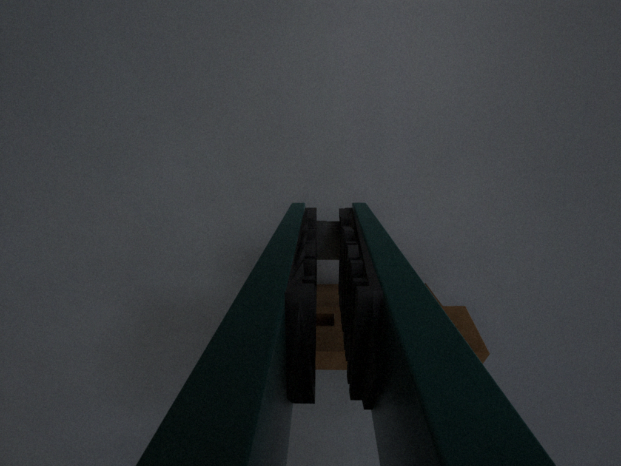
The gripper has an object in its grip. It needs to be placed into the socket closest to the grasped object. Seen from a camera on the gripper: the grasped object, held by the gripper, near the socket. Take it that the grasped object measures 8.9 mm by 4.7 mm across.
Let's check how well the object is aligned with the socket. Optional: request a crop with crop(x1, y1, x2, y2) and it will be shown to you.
crop(230, 200, 380, 350)
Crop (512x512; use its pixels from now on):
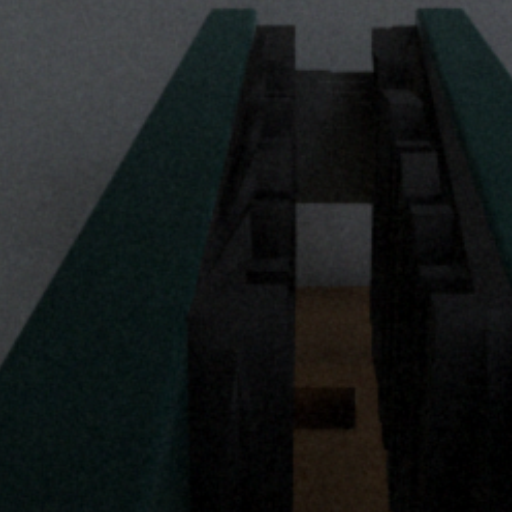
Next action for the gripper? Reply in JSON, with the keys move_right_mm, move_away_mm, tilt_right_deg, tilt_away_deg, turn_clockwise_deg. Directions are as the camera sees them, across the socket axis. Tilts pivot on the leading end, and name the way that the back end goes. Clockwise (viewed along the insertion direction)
{"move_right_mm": -2.4, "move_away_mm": -2.1, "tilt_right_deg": -2, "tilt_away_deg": -13, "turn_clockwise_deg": -1}
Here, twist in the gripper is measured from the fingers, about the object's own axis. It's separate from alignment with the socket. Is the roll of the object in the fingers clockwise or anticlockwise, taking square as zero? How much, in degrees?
0°
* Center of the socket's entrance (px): (314, 407)
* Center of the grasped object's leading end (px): (329, 191)
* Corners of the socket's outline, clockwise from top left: (273, 387), (355, 386), (357, 428), (272, 428)
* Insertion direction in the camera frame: [0.06, 0.79, 0.61]
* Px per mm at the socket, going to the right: 8.5
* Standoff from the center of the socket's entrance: 32.7 mm
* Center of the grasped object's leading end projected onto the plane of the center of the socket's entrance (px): (334, 391)
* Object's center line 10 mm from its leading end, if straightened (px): (327, 109)
